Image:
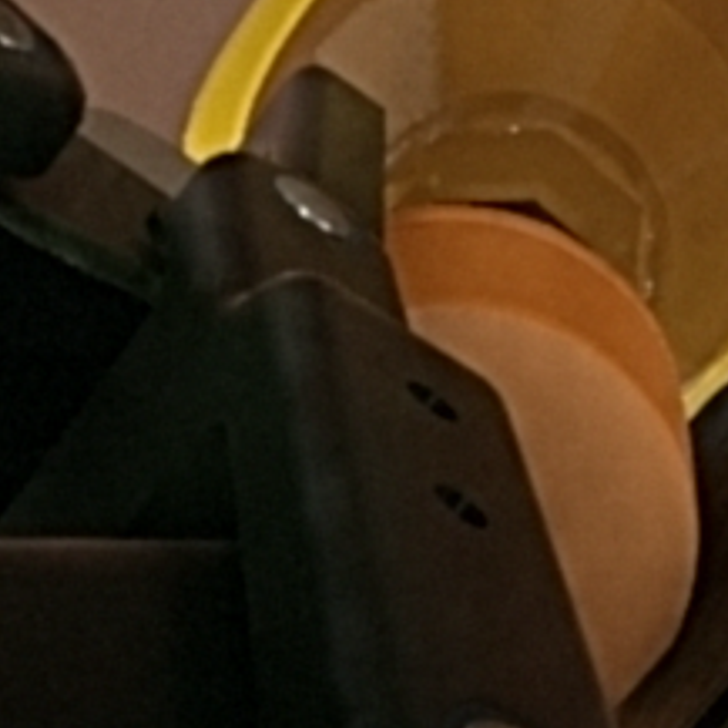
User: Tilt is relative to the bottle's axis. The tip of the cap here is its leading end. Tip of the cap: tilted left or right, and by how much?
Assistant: Left by 4°
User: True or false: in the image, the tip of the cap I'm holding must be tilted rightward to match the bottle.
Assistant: True
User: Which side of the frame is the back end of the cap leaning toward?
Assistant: Right
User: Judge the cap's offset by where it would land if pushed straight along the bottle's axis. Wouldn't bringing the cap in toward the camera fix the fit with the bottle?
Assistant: No
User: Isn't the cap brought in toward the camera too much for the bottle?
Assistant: Yes
